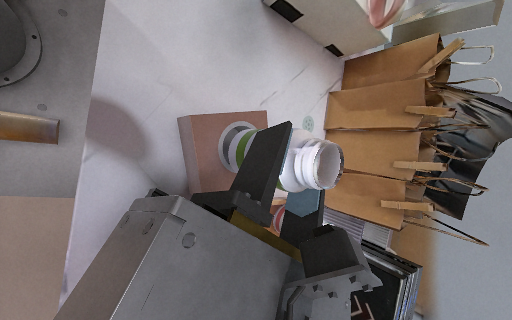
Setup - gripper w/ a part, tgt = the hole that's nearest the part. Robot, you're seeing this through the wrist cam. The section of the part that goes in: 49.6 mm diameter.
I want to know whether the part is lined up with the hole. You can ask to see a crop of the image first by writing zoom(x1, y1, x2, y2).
zoom(190, 50, 380, 240)
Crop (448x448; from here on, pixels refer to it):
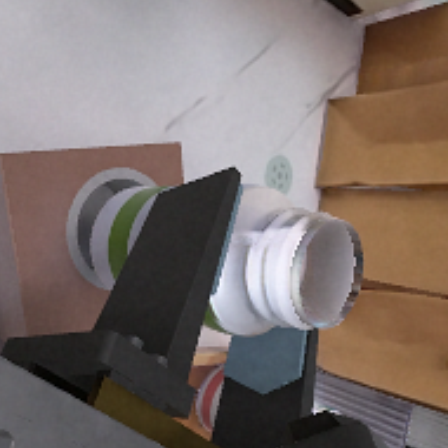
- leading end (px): (136, 242)
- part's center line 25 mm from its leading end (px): (171, 248)
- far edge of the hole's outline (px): (163, 236)
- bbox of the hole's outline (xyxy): [76, 178, 163, 281]
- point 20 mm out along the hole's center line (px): (146, 233)
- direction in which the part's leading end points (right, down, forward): [-0.59, -0.12, 0.80]
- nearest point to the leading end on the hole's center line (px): (153, 234)
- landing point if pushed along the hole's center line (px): (107, 238)
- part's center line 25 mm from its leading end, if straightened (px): (171, 248)

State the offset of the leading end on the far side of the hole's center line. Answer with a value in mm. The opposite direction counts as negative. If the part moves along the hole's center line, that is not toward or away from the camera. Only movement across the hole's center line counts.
-8.6

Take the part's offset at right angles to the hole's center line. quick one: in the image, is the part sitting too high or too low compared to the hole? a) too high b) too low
b

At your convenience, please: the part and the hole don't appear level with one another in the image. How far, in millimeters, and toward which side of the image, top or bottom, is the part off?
Toward the bottom, 4.8 mm

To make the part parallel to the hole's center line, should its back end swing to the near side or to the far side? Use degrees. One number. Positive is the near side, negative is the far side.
-1

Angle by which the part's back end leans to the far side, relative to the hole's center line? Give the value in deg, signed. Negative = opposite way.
-1
